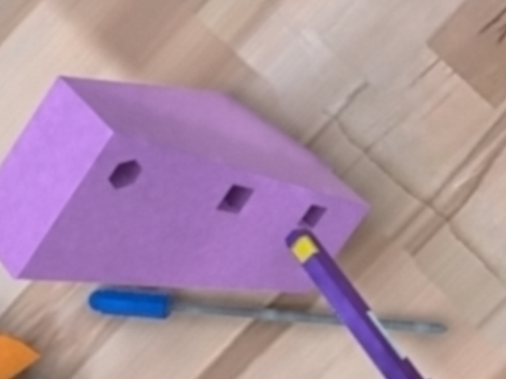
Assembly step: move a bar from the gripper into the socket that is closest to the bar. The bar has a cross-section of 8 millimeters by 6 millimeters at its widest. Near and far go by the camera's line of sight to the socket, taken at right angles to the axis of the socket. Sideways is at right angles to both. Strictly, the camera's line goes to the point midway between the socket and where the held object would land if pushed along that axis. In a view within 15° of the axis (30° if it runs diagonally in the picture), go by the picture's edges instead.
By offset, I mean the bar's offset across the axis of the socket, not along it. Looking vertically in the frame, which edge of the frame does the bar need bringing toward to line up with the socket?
The bottom edge

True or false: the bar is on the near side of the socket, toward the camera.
True

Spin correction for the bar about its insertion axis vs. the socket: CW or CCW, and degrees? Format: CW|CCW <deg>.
CW 9.3

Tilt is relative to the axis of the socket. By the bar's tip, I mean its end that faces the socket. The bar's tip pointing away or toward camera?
toward

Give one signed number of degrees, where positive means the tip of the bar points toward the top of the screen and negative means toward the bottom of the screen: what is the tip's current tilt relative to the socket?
8.8

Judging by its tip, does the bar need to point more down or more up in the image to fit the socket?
down

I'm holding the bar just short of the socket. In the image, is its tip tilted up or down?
Up
